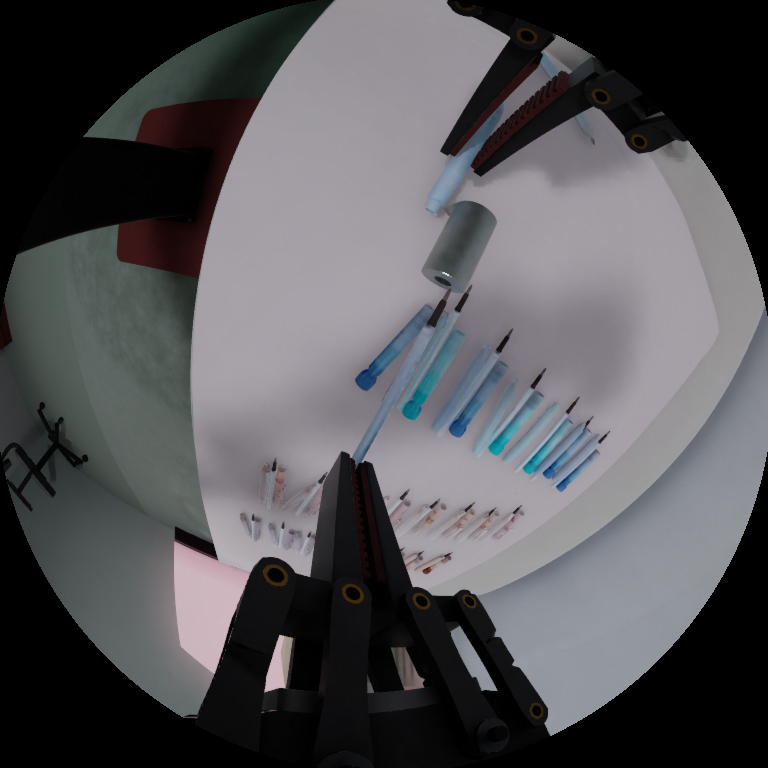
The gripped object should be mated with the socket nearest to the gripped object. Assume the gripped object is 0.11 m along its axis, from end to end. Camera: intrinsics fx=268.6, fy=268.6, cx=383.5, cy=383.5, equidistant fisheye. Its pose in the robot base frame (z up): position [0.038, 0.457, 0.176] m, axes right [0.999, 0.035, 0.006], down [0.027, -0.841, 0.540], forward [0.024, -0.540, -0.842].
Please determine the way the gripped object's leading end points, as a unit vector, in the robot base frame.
[0.45, 0.82, -0.36]
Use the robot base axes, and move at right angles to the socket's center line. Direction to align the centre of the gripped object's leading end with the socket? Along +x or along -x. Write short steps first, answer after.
Move right ≈ -4.9 mm, along [0.90, -0.33, 0.29]
Move farther from the camera ≈ 1.0 mm, along [0.12, -0.44, -0.89]
x: -4.9 × 0.9 + 1.0 × 0.12 = -4.3 mm
=> -x
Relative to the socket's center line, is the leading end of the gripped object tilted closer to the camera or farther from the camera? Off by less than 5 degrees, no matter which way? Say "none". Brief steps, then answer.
If it were straight, the gripped object would be seen about 74° from end-on
It's seen about 73° from end-on
Its tail end leans 74 - 73 = 1° closer to the camera, so its leading end points farther from the camera
=> none
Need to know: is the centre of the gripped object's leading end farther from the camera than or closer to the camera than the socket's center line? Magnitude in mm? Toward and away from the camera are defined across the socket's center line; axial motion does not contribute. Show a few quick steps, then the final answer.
Leading end at (450, 288), socket at (442, 281)
Gap along the axis ≈ 1.7 mm
Pushed straight in, it lands at (452, 285)
Its miss has a component of 0.6 px closer to the camera
Scale that way ≈ 0.59 px/mm
Offset = 0.6 / 0.59 = 1.0 mm
=> 1.0 mm closer
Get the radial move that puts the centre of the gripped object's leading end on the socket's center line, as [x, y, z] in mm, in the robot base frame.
[-4.3, 1.2, -2.3]
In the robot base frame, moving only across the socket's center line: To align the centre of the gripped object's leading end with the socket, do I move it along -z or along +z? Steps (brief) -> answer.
Move right ≈ -4.9 mm, along [0.90, -0.33, 0.29]
Move farther from the camera ≈ 1.0 mm, along [0.12, -0.44, -0.89]
z: -4.9 × 0.29 + 1.0 × -0.89 = -2.3 mm
=> -z
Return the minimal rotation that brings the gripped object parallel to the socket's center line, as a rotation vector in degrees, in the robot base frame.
[1, 0, 2]
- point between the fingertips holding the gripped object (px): (347, 477)
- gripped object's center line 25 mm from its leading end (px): (426, 333)
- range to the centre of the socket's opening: 13.2 cm
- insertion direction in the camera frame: [0.45, -0.88, -0.15]
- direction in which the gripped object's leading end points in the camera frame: [0.47, -0.87, -0.13]
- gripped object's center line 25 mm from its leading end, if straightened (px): (427, 334)
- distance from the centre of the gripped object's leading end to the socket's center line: 5.0 mm
